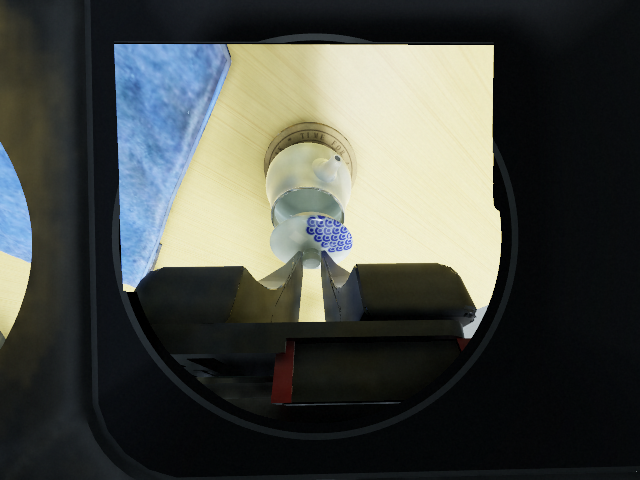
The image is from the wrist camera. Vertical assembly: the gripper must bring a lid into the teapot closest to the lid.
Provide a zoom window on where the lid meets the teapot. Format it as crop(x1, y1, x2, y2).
crop(240, 160, 380, 300)
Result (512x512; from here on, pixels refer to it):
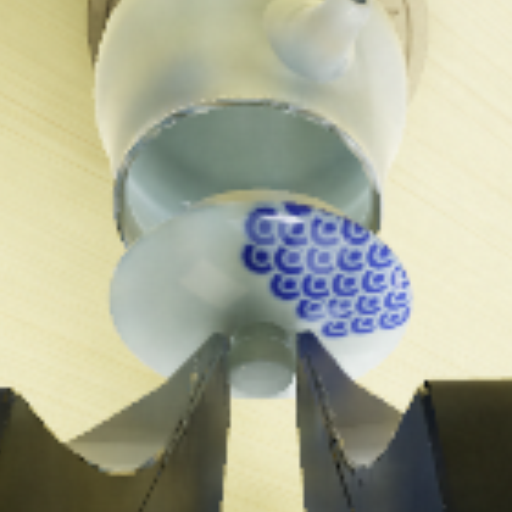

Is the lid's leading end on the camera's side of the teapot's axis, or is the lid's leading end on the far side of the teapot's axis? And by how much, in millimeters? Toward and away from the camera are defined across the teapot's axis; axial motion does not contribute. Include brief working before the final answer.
Leading end at [261, 275], teapot at [248, 218]
Gap along the axis ≈ 15.4 mm
Pushed straight in, it lands at [262, 230]
Its miss has a component of 11.5 px away from the camera
Scale that way ≈ 3.35 px/mm
Offset = 11.5 / 3.35 = 3.4 mm
So: far side, 3.4 mm

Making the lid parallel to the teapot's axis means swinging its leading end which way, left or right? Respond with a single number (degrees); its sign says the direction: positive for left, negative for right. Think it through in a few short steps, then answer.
Leading end at [261, 275]
20 mm back along its center line: [260, 347]
If it were straight, that would be at [261, 342]
The difference has a component of 0.3 px left
At about 4.96 px/mm, that's 0.3 / 4.96 = 0.1 mm
Its back end leans asin(0.1 / 20) = 0° that way
So: 0
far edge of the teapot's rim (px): [247, 307]
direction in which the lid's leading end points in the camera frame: [-0.01, -0.75, 0.66]
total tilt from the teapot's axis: 5 deg
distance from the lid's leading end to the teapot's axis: 4.7 mm
